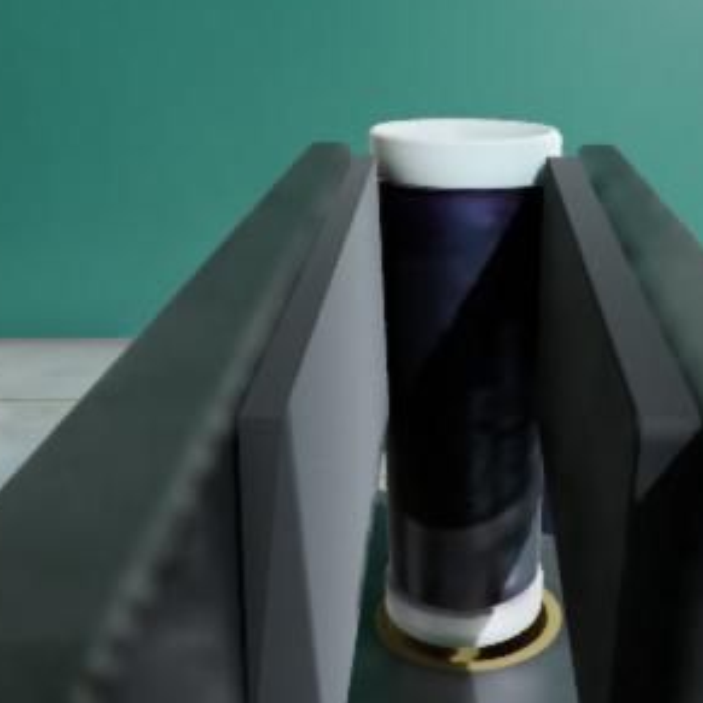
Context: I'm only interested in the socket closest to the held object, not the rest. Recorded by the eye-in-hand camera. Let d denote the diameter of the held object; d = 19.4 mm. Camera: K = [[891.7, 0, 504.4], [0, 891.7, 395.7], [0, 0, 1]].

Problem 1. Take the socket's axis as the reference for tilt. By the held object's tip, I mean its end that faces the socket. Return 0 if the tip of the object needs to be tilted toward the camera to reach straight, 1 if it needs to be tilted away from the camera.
0

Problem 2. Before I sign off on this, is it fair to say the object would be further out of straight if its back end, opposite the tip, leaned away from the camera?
No

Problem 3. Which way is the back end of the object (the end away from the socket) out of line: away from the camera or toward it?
Toward it
